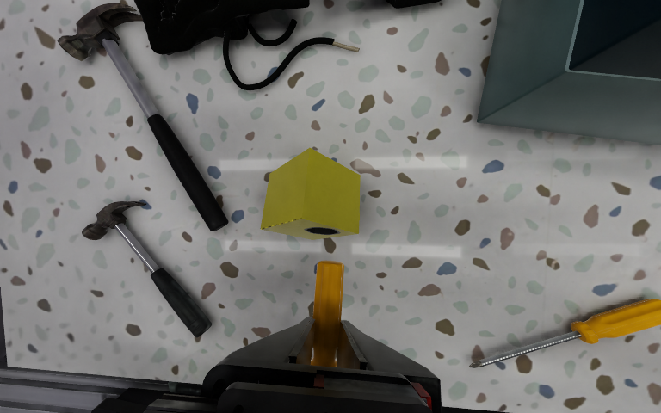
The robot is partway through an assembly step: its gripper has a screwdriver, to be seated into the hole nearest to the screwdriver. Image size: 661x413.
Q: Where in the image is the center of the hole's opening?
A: (322, 231)
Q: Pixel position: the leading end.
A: (331, 261)
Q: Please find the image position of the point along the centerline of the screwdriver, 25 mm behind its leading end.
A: (328, 301)
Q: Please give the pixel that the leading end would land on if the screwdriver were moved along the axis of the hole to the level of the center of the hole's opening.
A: (332, 231)
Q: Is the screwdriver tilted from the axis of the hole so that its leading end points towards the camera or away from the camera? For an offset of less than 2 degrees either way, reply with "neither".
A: Towards
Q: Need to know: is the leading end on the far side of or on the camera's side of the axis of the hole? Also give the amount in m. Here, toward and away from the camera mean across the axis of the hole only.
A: Can't tell exactly from this view: probably between 0.0090 m to the camera's side and 0.0050 m to the far side. I'd look again from closer, or from another side.
